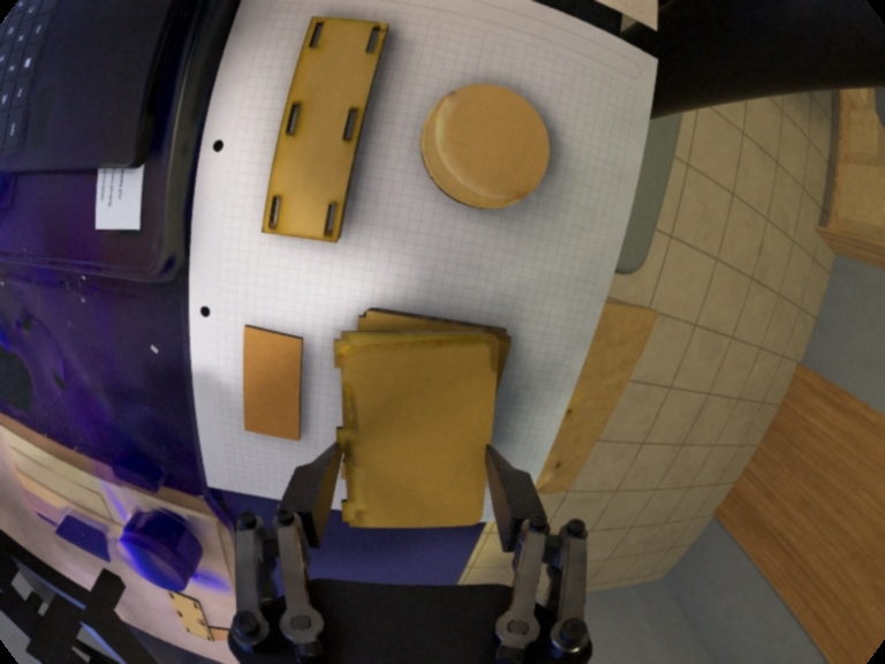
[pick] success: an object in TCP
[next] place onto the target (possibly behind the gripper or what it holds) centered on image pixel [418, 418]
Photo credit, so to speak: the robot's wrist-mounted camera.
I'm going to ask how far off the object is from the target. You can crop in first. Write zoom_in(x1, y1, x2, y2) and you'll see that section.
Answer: zoom_in(290, 230, 630, 570)
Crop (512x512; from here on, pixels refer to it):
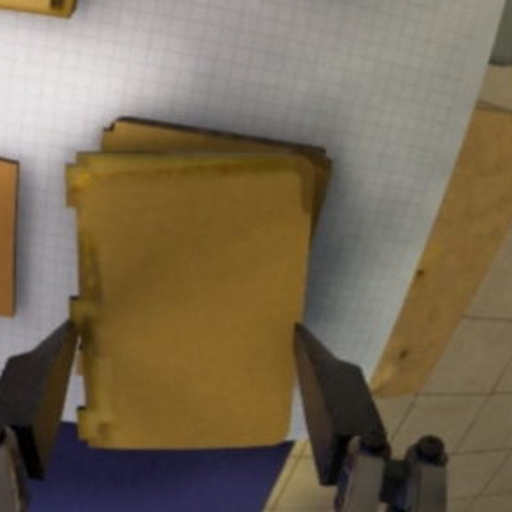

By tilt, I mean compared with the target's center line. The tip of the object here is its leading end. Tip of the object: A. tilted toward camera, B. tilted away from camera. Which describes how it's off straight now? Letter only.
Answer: B

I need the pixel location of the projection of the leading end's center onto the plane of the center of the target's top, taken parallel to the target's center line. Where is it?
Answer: (184, 292)

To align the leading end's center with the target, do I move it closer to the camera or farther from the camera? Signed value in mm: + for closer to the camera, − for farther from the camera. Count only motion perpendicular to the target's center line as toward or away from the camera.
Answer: 3.2

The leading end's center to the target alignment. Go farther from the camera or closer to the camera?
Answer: Closer

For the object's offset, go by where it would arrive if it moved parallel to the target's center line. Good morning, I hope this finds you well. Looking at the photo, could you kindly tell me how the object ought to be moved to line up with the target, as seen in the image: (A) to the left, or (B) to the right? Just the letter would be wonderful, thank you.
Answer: B

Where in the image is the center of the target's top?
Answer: (193, 283)

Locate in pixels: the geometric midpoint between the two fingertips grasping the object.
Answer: (185, 323)

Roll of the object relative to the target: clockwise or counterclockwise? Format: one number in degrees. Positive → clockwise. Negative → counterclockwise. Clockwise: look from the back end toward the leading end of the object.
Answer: -8

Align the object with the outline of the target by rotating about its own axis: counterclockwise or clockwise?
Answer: Clockwise

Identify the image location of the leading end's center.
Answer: (186, 315)

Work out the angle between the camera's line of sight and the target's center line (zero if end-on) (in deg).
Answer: 33

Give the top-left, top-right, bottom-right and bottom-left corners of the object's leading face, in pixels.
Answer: (67, 147), (313, 155), (285, 441), (80, 441)

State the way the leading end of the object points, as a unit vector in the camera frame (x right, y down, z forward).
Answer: [-0.10, -0.16, 0.98]

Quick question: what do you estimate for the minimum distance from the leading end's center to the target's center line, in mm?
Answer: 4.5
